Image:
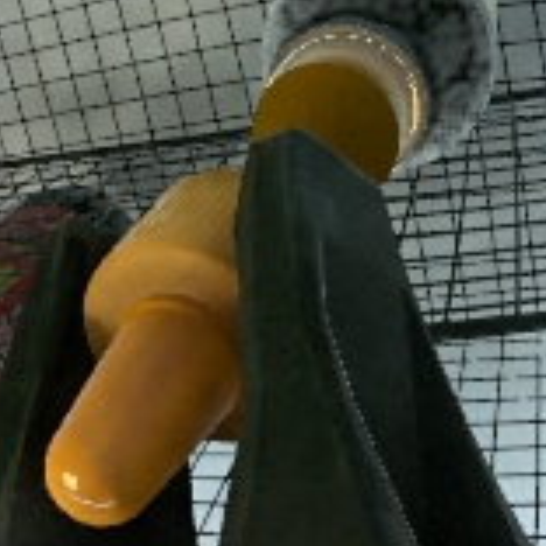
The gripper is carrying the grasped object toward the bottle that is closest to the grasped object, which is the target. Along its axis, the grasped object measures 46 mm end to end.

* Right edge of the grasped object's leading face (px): (356, 291)
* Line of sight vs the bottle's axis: 20 degrees
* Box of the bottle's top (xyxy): [251, 61, 400, 208]
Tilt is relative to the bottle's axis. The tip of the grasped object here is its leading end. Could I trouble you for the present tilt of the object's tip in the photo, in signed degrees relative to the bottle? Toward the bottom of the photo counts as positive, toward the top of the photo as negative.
-7°
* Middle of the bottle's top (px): (324, 136)
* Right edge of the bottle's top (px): (400, 144)
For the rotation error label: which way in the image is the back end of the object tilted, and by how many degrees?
Left, 6°
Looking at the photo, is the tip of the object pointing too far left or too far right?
It's pointing too far right.
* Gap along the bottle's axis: 34.1 mm
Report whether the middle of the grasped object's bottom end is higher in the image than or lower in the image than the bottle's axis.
Lower
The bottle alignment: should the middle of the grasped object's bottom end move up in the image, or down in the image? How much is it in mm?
Up, 9.5 mm
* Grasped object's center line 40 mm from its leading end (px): (105, 464)
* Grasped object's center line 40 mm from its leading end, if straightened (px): (138, 435)
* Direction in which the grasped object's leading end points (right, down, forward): [0.39, -0.46, 0.80]
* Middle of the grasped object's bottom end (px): (246, 270)
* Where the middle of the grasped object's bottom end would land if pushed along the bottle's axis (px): (300, 188)
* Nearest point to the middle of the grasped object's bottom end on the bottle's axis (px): (276, 208)
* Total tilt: 9 degrees
